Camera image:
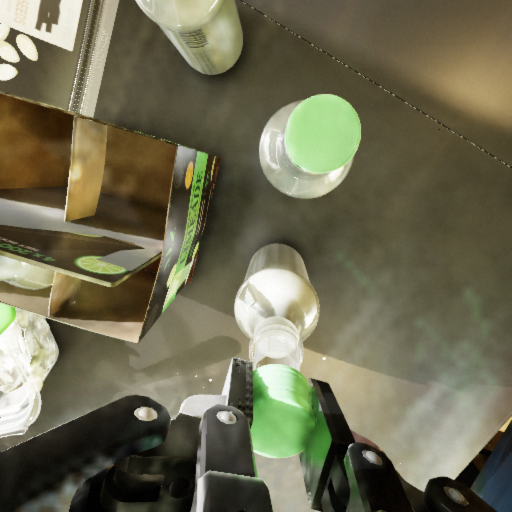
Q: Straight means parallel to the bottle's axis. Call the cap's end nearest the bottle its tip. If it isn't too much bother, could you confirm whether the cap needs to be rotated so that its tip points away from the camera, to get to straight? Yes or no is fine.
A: Yes

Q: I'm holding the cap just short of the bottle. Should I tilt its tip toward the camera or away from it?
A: Away from the camera.

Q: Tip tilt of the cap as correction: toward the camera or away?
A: As correction, the tip should be tilted 6° away from the camera.
